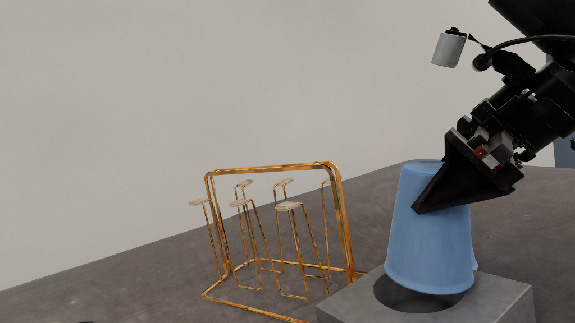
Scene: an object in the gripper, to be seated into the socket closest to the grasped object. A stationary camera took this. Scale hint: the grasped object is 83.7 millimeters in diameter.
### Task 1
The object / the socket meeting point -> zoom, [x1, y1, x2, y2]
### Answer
[300, 63, 560, 323]
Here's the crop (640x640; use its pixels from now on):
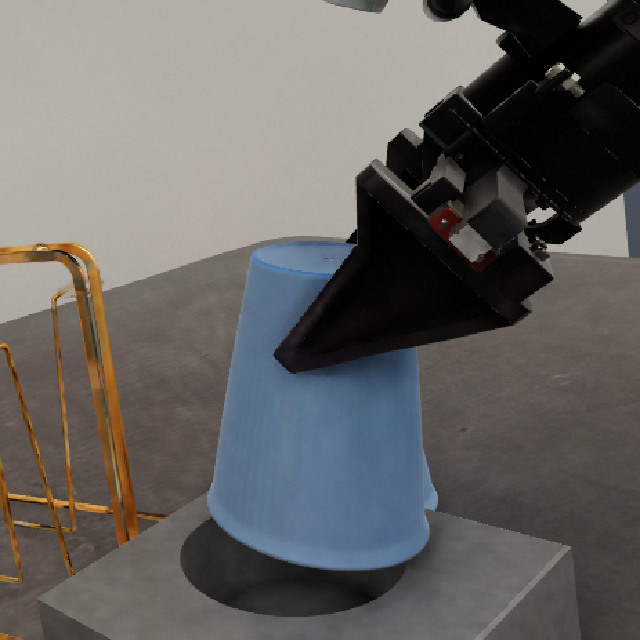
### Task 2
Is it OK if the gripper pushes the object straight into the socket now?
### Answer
No. Tilt the object's top 10° left, pivoting on its leading end. Move the object 12 mm left and 12 mm to the near side. Then guide it straight in.
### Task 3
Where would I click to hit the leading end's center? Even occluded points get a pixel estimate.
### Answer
(313, 512)
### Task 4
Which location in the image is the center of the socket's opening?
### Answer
(288, 551)
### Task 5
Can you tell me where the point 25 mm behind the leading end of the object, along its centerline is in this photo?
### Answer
(316, 455)
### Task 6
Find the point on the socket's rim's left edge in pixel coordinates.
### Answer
(179, 555)
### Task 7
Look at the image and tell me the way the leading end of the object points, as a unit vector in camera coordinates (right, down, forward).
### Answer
[0.03, 0.98, 0.22]
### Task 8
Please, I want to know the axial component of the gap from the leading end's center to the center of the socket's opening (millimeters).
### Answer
10
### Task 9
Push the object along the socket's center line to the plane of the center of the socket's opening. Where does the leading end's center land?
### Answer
(316, 534)
